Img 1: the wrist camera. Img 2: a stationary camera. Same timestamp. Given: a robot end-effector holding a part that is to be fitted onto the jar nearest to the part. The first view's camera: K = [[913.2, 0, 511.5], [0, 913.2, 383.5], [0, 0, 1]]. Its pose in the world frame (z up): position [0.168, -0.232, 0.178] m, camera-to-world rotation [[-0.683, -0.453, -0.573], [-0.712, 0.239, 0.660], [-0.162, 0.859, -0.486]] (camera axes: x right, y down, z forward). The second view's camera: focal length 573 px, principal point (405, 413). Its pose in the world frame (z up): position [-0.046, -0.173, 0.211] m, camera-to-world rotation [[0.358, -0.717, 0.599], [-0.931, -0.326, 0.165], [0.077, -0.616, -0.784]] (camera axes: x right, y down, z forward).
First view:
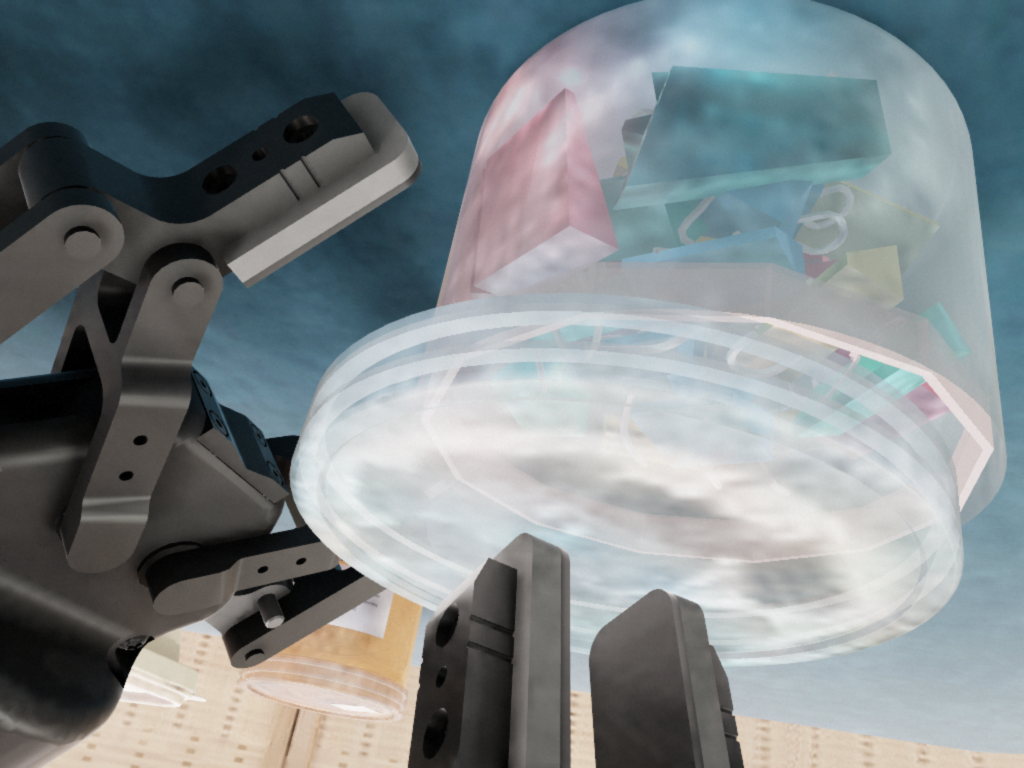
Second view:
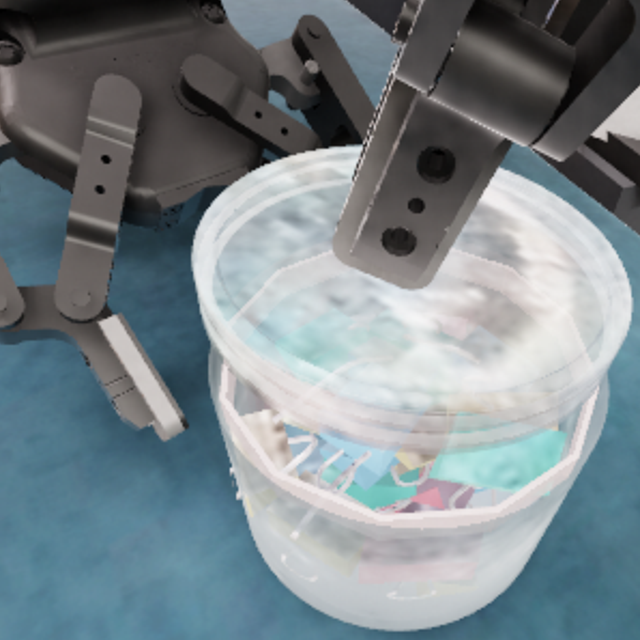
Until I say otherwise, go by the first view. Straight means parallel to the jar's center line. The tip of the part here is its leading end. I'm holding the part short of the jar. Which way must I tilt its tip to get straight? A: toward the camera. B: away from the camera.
A
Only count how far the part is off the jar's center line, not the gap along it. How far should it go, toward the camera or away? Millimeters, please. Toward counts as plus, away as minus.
-6.3 mm
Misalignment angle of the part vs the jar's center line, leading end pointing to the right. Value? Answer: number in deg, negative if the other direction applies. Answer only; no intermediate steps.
0.5
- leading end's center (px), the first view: (614, 490)
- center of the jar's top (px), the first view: (688, 465)
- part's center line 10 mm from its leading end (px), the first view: (607, 546)
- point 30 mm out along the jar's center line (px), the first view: (674, 638)
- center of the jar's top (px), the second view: (412, 353)
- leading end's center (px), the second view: (412, 289)
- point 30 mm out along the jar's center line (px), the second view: (424, 251)
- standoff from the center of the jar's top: 8.9 mm
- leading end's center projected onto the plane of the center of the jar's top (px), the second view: (409, 316)
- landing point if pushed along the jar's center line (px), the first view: (620, 442)
